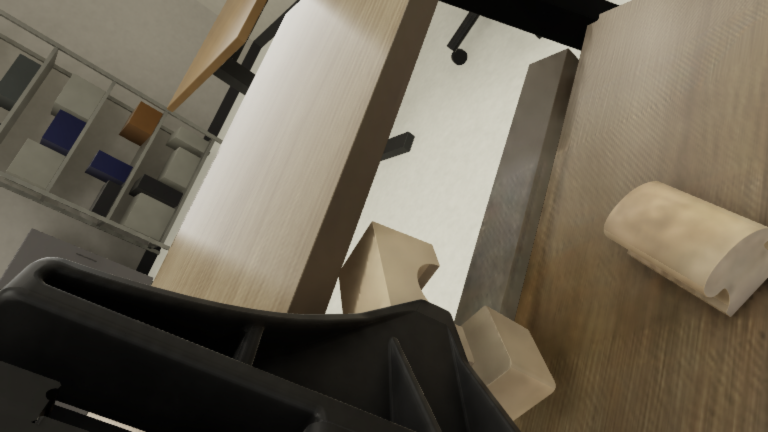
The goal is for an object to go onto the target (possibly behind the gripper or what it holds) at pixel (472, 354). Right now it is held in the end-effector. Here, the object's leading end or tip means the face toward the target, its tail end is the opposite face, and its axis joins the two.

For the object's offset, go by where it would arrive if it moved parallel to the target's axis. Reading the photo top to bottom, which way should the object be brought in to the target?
Toward the bottom
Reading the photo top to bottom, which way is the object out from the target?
Toward the top
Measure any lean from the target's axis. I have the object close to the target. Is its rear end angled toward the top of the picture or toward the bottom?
Bottom
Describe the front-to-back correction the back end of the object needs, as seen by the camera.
Leaning toward the camera
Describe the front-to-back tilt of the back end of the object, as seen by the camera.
Leaning away from the camera
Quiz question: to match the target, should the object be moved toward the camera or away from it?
Toward it
